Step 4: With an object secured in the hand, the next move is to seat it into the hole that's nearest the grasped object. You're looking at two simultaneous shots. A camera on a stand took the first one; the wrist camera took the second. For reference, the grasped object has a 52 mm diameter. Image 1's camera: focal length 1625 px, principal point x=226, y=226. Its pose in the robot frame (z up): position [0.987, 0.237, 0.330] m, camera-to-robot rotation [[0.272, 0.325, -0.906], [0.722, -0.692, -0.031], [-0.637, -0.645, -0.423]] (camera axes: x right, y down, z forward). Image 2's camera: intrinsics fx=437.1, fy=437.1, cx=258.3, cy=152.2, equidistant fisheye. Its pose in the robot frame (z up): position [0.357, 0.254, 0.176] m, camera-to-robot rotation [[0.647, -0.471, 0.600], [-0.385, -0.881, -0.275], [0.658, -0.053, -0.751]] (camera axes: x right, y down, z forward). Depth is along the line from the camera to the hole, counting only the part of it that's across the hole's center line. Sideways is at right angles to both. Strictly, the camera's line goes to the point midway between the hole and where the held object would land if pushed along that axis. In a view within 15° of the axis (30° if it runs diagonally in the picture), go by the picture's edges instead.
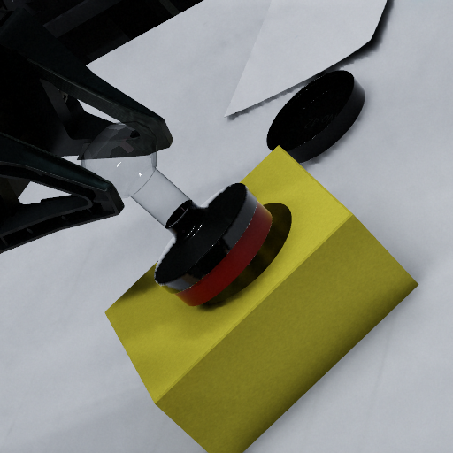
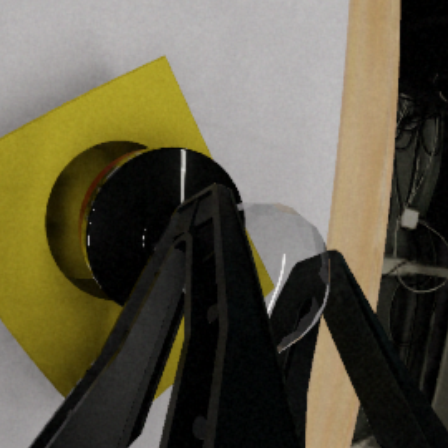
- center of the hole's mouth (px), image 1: x=240, y=252
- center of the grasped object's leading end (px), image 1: x=228, y=258
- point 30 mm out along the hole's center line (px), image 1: x=192, y=204
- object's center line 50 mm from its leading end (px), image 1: x=136, y=176
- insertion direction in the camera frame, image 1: [0.64, 0.65, 0.42]
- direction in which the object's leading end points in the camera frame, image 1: [0.71, 0.64, 0.29]
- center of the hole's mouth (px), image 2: x=123, y=221
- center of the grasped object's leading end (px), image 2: x=152, y=224
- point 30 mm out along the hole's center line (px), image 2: x=168, y=230
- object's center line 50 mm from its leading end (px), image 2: x=235, y=269
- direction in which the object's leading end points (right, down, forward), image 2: [-0.58, -0.07, 0.81]
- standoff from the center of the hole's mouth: 5.1 mm
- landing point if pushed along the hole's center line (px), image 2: x=145, y=223
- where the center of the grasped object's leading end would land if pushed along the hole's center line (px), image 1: x=236, y=266

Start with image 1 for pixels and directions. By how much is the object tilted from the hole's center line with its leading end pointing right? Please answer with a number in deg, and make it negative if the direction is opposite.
3

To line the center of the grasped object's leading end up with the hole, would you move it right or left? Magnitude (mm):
right, 5.1 mm

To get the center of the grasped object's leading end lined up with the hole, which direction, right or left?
right

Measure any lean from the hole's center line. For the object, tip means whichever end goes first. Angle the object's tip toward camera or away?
away

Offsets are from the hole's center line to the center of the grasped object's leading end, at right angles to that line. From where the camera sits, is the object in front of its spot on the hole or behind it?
in front

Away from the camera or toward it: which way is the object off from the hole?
toward
